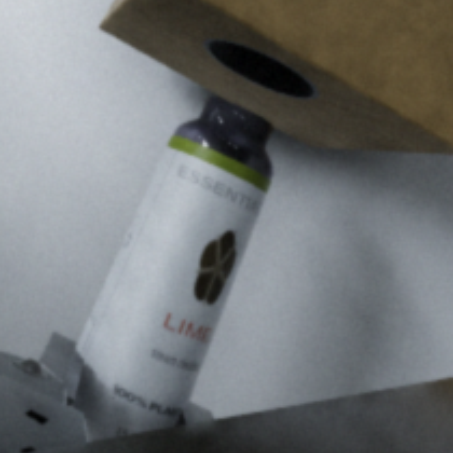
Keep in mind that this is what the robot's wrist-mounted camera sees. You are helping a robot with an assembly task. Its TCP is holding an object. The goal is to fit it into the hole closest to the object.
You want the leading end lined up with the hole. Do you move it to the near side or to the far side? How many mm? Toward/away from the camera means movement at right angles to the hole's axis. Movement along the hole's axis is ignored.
2 mm to the far side
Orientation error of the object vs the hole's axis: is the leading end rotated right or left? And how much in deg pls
1 degree left
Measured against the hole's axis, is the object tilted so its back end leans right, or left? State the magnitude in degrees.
1 degree right
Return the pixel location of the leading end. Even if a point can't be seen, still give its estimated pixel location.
(240, 112)
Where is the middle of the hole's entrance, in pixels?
(259, 70)
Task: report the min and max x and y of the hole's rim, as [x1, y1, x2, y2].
[208, 41, 313, 97]
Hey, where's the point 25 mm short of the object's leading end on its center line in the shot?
(193, 226)
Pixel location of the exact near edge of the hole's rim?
(266, 55)
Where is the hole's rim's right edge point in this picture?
(313, 95)
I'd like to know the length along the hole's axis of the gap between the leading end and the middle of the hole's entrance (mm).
11
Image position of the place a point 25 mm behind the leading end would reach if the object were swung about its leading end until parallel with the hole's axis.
(190, 225)
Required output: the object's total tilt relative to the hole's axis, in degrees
2
